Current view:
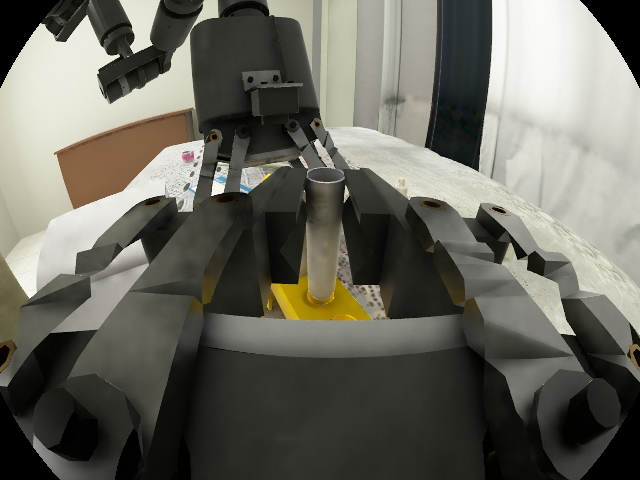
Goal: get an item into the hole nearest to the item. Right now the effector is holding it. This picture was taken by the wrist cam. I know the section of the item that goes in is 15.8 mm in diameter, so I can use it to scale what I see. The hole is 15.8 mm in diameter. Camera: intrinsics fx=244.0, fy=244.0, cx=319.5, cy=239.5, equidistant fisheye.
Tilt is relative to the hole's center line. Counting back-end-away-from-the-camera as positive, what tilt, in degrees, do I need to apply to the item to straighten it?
4 degrees

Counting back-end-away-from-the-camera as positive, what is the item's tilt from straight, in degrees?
-4 degrees
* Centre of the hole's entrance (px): [320, 294]
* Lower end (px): [321, 293]
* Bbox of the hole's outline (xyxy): [307, 285, 333, 304]
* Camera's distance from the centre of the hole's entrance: 15.1 cm
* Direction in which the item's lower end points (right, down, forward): [-0.02, 0.78, 0.62]
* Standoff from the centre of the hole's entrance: 1.4 mm
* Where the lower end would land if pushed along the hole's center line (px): [321, 294]
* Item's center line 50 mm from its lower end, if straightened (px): [323, 221]
